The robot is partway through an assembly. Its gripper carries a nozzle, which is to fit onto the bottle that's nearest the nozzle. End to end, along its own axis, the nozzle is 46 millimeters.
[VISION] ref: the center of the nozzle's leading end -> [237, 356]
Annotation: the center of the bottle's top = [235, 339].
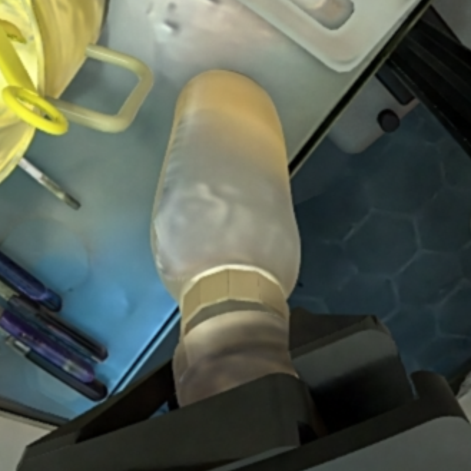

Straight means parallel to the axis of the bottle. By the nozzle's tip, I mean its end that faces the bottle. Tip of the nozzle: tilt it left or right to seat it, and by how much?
Right by 5.3°
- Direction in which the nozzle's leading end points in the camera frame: [-0.13, -0.60, 0.79]
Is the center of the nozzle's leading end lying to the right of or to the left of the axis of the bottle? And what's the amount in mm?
0.3 mm right
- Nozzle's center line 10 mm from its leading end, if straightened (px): [238, 378]
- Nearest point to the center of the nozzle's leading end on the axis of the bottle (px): [236, 356]
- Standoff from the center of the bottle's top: 8.0 mm
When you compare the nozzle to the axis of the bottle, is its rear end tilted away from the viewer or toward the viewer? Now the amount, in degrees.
1.2° away
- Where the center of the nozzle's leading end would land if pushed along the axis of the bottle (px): [236, 339]
